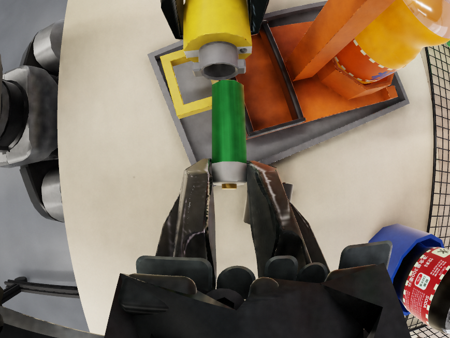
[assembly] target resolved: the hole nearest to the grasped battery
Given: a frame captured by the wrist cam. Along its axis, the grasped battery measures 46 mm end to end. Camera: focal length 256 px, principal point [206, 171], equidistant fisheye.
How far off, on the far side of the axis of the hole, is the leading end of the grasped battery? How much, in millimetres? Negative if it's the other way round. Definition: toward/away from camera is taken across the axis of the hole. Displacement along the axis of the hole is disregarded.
-6.6

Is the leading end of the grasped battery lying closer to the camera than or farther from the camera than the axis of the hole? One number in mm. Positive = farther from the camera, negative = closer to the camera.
-6.6

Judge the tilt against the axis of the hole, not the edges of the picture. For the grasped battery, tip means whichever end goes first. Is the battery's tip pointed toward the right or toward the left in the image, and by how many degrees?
Toward the right, 2°

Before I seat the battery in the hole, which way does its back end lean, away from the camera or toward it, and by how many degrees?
Toward the camera, by 5 degrees.

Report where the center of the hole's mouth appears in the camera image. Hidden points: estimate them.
[219, 72]

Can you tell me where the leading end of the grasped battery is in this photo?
[227, 86]

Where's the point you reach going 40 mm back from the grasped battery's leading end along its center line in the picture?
[229, 174]

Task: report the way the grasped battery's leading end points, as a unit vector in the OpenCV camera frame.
[0.01, -0.99, 0.16]

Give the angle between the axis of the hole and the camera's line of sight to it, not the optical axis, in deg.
64°

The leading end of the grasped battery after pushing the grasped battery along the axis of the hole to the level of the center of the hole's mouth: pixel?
[226, 65]

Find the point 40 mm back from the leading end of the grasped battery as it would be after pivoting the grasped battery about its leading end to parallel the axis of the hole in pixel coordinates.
[231, 175]
